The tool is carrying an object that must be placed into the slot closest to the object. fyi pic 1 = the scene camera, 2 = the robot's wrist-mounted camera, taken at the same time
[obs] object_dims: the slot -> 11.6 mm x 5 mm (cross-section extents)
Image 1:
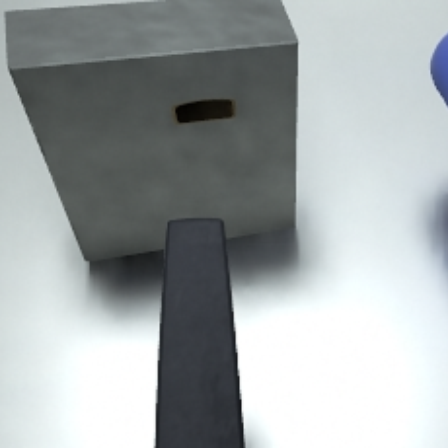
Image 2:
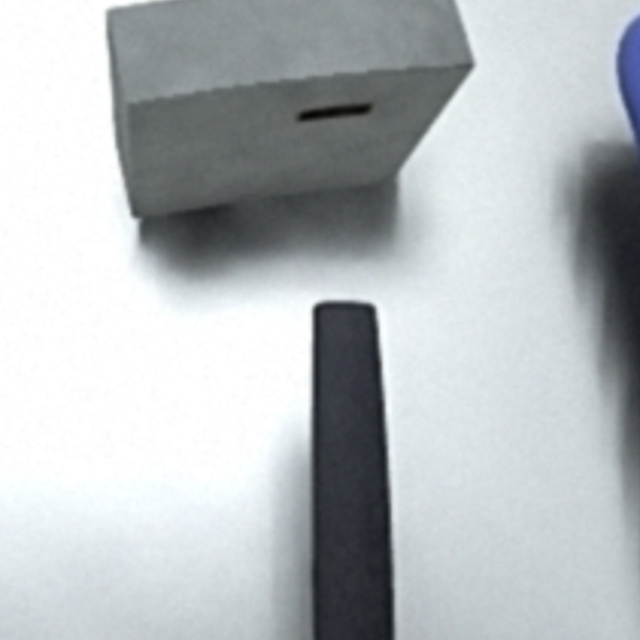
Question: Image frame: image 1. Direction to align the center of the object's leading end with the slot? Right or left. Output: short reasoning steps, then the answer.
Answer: Leading end at (196, 220), slot at (204, 110)
Gap along the axis ≈ 32.8 mm
Pushed straight in, it lands at (167, 100)
Its miss has a component of 33.3 px left
Scale that way ≈ 5.03 px/mm
Offset = 33.3 / 5.03 = 6.6 mm
Answer: Right

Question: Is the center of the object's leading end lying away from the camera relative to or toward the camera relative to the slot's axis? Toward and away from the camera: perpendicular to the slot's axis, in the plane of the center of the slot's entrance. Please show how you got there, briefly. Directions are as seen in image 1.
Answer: Image 1: leading end at (196, 220), slot at (204, 110)
Image 2: leading end at (343, 301), slot at (334, 112)
Let g be the gap along the axis, d the offset away from image 1's camera, and s the offset to the right in image 1
s ≈ -6.6 mm
In image 1 it looks 17.4 mm out along the axis: 0.63 g + 0.77 d + 0.03 s = 17.4
In image 2 it looks 28.6 mm out along the axis: 0.93 g + 0.36 d + 0.07 s = 28.6
Solving: g = 32.8 mm, d = -4.0 mm
Answer: Toward

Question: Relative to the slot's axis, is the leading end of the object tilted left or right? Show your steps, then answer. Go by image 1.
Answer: Leading end at (196, 220)
30 mm back along its center line: (198, 374)
If it were straight, that would be at (230, 364)
The difference has a component of 33.6 px left
At about 6.79 px/mm, that's 33.6 / 6.79 = 4.9 mm
Its back end leans asin(4.9 / 30) = 9° that way, so its leading end points right
Answer: Right

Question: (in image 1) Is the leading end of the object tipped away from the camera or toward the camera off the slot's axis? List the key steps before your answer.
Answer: If it were straight, the object would be seen about 48° from end-on
It's seen about 51° from end-on
Its back end leans 51 - 48 = 3° away from the camera, so its leading end points toward the camera
Answer: Toward

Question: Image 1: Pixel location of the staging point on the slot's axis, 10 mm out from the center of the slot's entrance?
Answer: (213, 143)

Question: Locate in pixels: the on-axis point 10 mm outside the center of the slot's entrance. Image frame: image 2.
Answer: (349, 167)

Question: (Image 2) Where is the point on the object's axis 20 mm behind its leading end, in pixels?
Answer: (349, 431)

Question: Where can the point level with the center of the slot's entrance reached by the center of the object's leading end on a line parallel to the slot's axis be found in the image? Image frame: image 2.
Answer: (295, 108)

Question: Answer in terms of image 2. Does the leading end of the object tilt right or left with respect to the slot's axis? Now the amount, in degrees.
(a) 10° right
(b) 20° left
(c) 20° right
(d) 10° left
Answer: a

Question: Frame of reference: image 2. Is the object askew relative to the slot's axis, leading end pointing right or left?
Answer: Right
